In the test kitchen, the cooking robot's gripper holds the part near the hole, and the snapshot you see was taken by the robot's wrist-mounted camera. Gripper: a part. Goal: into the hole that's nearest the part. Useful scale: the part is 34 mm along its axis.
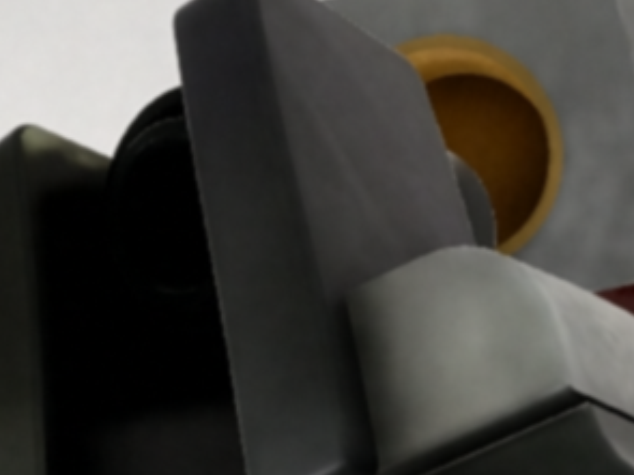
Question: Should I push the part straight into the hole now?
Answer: No. Tilt the part's rear end 23 degrees right and 2 degrees down in the image, pivoting on its leading end. Move the part 9 mm up in the image. Then slide it straight in.
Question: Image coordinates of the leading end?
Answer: [418, 234]
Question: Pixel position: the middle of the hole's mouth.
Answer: [443, 153]
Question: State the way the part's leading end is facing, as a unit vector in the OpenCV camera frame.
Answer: [0.62, 0.09, 0.78]
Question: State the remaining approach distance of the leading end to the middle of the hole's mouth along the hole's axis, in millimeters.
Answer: Unclear from nearly end-on: probably 11 to 25 mm. A look from the side would settle it.
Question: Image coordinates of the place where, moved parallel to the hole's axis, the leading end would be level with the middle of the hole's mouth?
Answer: [441, 236]
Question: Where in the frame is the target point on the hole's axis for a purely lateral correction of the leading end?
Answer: [421, 140]
